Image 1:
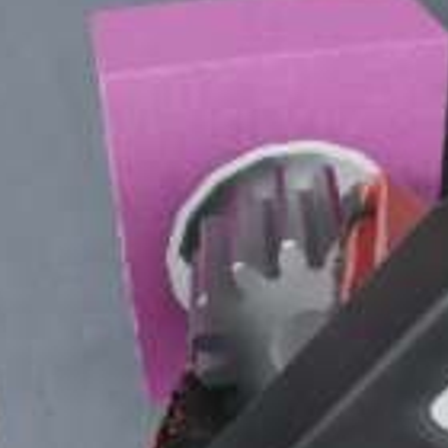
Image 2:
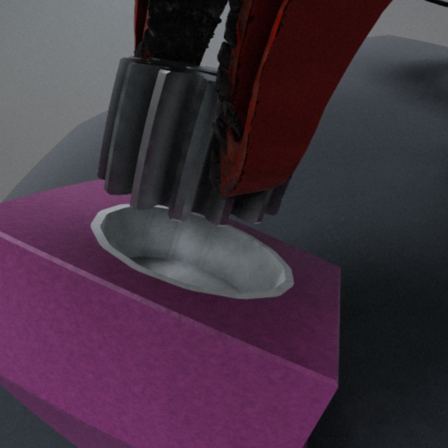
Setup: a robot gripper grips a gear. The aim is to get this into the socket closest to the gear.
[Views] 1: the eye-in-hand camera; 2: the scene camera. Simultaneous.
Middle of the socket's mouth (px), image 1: (289, 249)
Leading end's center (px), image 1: (303, 261)
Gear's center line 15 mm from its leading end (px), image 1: (310, 309)
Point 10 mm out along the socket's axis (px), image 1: (301, 278)
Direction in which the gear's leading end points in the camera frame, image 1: [-0.07, -0.58, 0.81]
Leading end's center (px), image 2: (190, 183)
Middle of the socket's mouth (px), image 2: (196, 242)
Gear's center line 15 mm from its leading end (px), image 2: (208, 120)
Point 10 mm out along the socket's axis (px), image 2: (210, 202)
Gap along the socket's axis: 13 mm
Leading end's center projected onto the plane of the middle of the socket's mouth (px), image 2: (173, 233)
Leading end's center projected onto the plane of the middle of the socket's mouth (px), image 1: (288, 225)
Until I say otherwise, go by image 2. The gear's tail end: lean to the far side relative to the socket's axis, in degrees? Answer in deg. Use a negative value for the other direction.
-8.7
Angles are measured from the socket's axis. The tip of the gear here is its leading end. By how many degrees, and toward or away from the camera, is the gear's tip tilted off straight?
8.7 degrees, away from the camera.
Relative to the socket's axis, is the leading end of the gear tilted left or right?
Right
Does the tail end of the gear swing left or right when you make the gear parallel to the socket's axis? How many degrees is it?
5.2 degrees right
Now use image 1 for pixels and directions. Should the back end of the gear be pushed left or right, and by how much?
Right, 8.6°
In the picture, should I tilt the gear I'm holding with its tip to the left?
Yes
